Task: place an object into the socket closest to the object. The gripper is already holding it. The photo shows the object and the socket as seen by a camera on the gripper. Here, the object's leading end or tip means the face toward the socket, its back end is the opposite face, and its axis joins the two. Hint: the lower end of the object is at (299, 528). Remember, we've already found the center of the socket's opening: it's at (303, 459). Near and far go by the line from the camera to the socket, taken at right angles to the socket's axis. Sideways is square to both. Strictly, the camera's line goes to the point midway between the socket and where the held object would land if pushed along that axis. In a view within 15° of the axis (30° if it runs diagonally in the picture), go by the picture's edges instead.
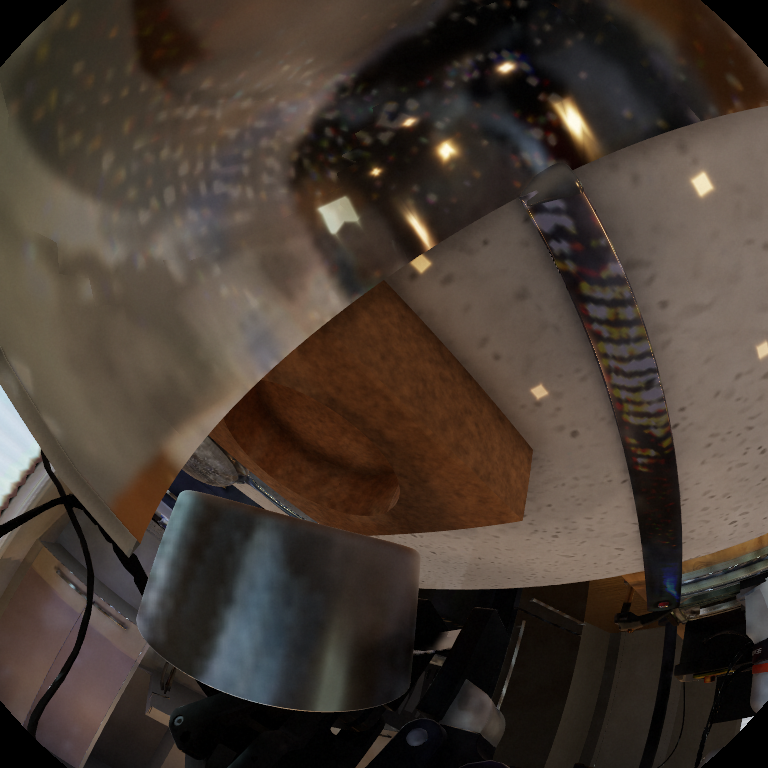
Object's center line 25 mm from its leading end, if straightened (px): (241, 630)
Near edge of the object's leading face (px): (322, 523)
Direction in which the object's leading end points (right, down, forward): [0.17, -0.85, 0.51]

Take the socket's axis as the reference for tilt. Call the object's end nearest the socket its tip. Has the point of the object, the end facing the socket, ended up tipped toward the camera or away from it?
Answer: Toward the camera

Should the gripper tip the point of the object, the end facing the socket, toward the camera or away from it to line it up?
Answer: Away from it
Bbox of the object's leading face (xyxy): [181, 487, 421, 552]
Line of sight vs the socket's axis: 66°
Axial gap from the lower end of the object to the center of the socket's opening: 0.0215 m
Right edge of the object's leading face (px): (411, 552)

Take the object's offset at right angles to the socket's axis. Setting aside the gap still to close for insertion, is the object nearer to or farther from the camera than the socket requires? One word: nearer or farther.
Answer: nearer

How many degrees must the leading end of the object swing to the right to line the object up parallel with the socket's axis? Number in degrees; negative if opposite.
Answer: 16

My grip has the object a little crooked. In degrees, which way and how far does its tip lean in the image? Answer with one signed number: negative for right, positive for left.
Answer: 16°
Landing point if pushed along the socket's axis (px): (342, 452)
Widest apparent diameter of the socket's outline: 206 px
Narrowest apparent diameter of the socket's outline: 89 px
